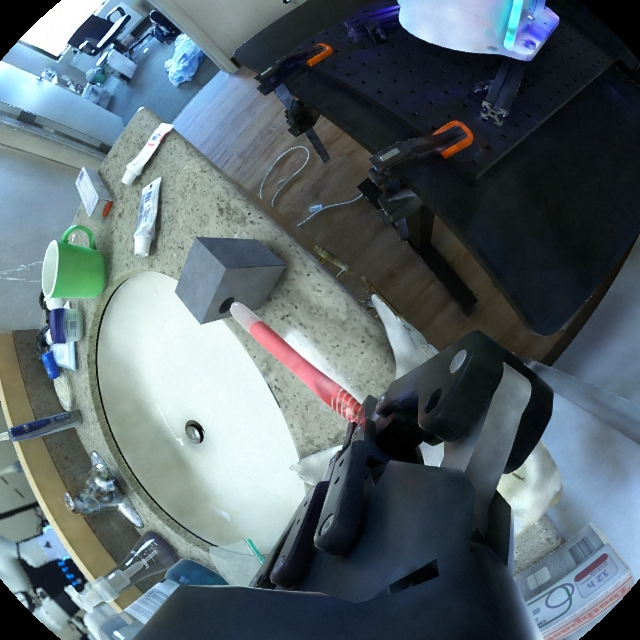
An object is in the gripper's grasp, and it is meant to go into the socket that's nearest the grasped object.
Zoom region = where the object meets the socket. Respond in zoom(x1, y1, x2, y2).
zoom(180, 250, 280, 350)
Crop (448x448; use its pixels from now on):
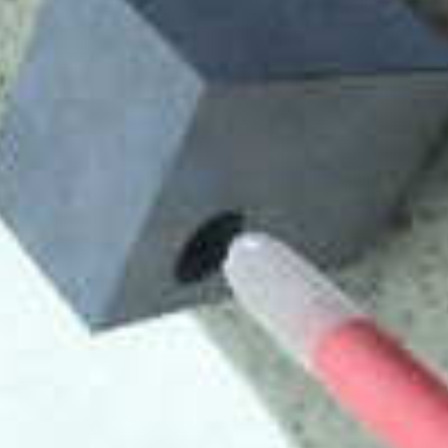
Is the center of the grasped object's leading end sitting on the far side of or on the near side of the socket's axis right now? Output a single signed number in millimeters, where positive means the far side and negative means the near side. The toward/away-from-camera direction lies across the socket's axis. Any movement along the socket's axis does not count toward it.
0
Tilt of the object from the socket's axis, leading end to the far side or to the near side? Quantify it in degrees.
Far side, 15.0 deg
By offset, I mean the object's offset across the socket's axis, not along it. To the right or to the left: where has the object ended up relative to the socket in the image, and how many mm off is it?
To the right, 3 mm
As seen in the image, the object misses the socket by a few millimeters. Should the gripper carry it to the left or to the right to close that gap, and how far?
To the left, 3 mm
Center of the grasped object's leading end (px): (238, 251)
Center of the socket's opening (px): (208, 248)
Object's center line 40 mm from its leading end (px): (396, 397)
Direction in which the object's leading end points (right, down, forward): [-0.72, -0.53, 0.45]
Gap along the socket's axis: 4 mm
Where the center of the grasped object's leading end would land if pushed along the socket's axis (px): (222, 234)
